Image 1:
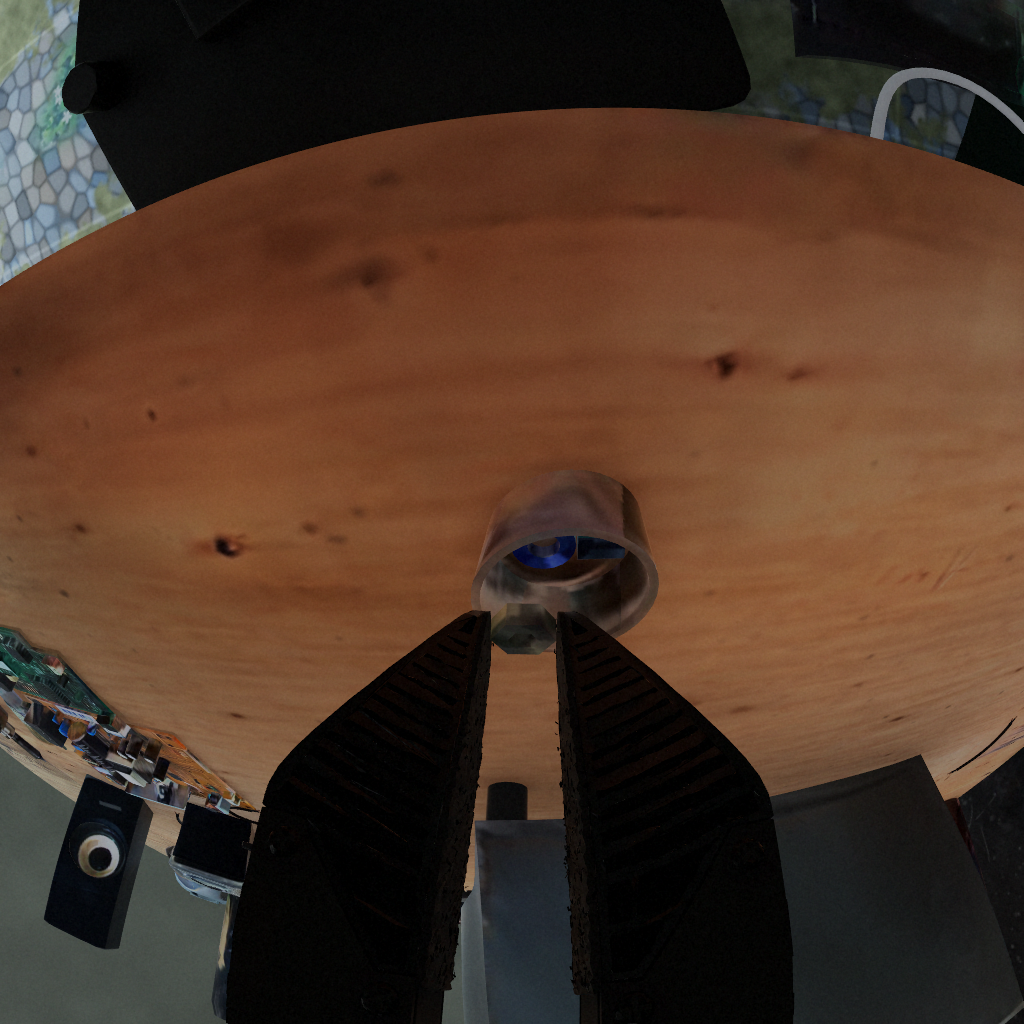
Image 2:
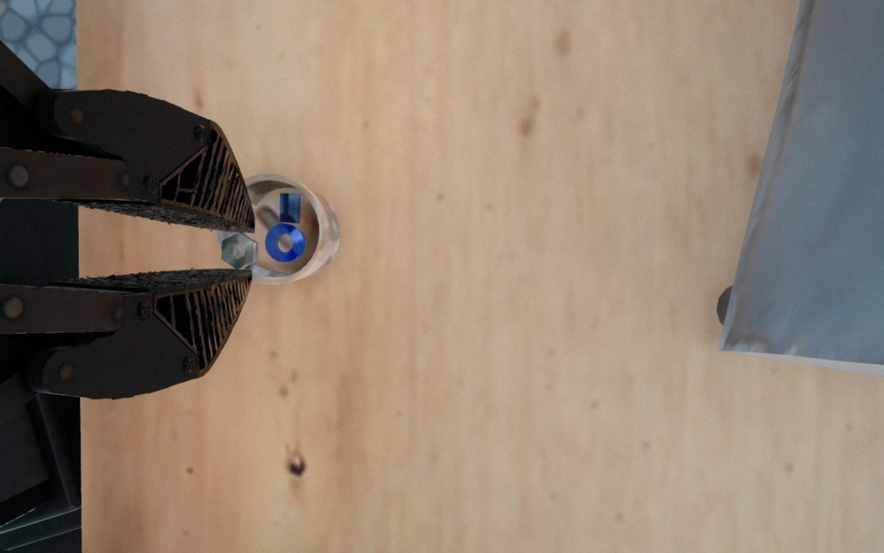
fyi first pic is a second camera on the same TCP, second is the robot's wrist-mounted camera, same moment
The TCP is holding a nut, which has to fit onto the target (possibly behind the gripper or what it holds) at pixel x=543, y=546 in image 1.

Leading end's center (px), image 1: (523, 619)
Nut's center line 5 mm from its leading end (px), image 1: (523, 640)
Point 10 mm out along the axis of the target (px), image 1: (545, 576)
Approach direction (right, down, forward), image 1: [0.02, -0.64, 0.77]
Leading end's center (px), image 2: (242, 251)
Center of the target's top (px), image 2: (283, 242)
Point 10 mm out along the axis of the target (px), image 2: (274, 241)
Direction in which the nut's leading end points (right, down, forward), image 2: [-0.02, -0.03, 1.00]
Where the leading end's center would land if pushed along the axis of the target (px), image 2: (270, 253)
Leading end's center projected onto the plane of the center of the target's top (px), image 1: (523, 531)
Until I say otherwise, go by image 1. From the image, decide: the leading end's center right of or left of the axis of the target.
Left
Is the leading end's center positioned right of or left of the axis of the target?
Left
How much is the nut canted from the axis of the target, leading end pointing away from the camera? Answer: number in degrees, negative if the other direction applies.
-5
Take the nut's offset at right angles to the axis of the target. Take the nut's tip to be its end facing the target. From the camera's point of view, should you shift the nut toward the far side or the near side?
The far side
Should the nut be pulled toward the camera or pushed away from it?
pushed
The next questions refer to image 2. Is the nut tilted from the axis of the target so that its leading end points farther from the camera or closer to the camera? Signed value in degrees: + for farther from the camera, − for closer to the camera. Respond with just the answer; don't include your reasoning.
5
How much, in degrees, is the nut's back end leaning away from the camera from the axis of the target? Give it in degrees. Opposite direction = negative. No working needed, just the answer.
-5
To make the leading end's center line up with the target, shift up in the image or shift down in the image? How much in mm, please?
5 mm up
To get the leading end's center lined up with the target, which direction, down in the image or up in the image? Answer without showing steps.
Up
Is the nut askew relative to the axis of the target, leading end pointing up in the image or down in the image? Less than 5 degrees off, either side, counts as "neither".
neither
